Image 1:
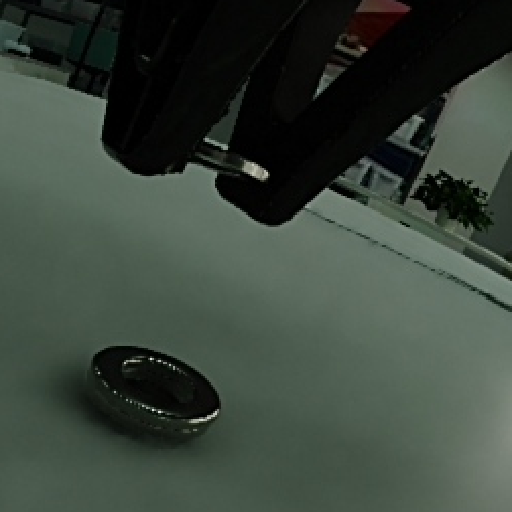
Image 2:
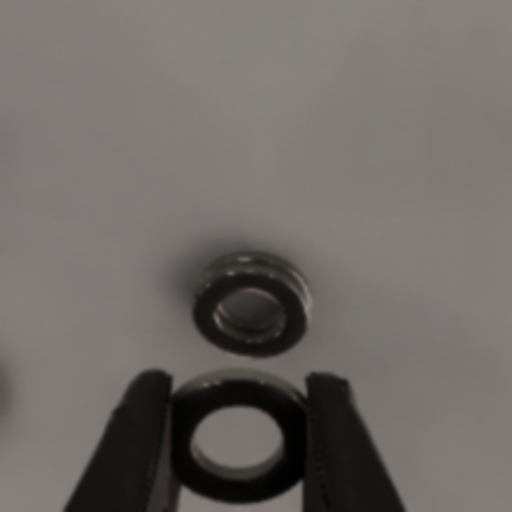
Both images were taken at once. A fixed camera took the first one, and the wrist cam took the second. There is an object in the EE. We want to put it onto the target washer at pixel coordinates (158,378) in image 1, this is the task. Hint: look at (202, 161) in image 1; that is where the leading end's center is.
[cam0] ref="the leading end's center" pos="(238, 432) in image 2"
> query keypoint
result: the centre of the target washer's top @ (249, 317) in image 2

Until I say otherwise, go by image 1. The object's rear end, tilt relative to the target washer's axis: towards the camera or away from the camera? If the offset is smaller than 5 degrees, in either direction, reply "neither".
Away

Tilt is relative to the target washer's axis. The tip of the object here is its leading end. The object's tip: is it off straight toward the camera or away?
Toward, by 9°.

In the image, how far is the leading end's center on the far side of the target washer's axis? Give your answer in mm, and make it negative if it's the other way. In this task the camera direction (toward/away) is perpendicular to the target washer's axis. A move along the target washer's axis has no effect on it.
9.4
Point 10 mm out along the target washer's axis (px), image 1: (184, 317)
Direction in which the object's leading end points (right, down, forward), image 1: [-0.36, 0.90, 0.24]
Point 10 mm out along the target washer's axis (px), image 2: (245, 367)
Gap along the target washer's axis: 29.6 mm
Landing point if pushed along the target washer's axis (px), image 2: (254, 265)
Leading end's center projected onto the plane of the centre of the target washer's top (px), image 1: (131, 340)
